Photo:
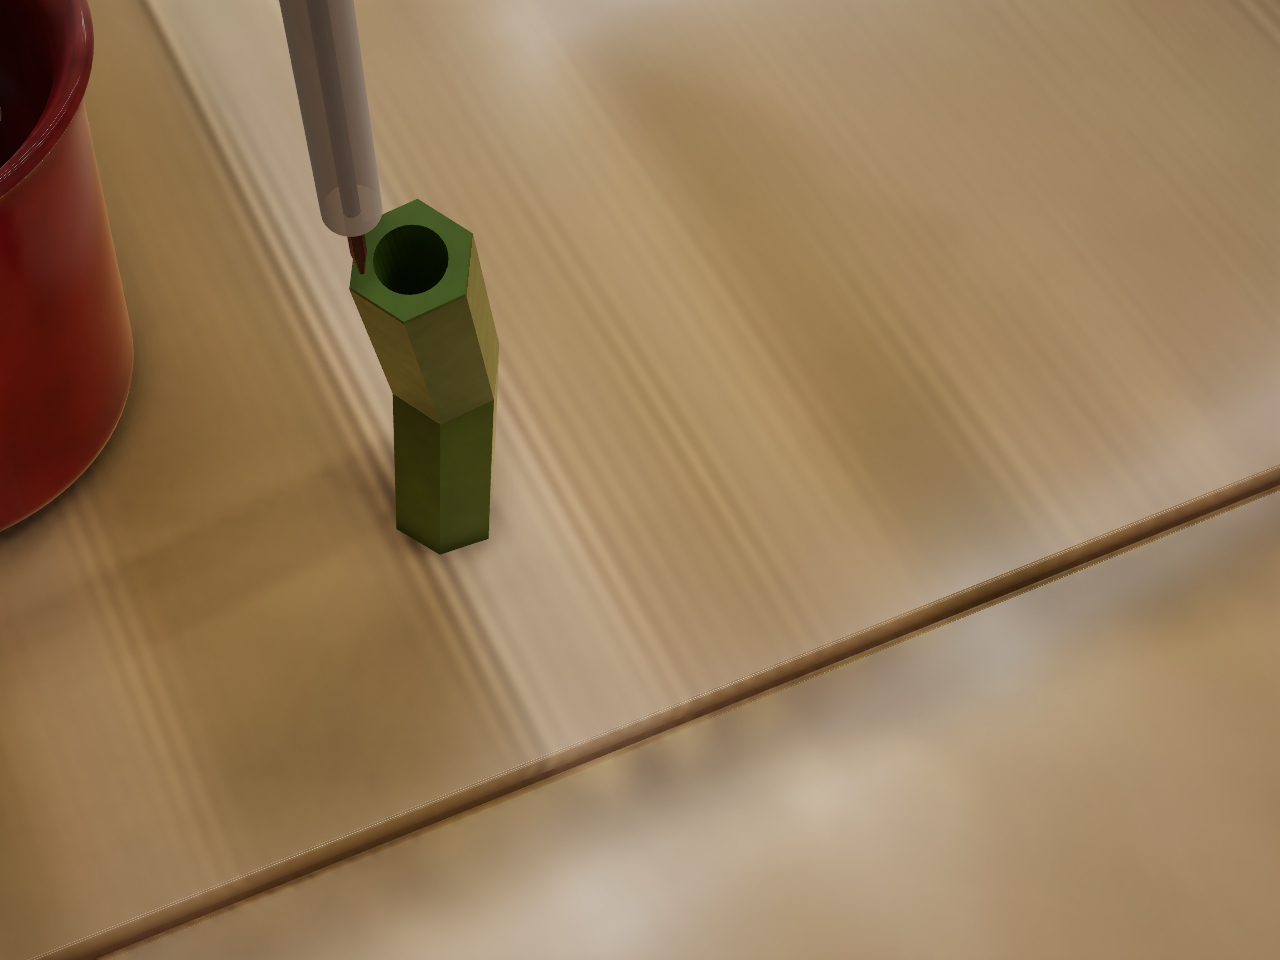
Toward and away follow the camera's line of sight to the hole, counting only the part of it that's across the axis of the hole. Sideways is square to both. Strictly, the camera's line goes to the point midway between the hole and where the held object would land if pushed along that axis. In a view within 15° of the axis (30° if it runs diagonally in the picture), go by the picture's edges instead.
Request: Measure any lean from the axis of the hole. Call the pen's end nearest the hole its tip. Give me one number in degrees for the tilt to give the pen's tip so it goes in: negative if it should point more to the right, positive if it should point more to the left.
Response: -6°
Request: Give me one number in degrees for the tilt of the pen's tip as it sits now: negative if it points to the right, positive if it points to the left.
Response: +6°
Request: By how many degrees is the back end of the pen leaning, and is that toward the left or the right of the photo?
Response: 6°, toward the right.
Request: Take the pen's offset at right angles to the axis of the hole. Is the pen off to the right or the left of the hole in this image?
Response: The left
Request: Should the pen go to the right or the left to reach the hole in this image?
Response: The right
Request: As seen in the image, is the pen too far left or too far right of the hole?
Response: Too far left
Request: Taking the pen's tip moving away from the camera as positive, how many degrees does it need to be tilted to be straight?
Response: 6°
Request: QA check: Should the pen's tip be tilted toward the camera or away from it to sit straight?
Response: The tip should be tilted 6° away from the camera.
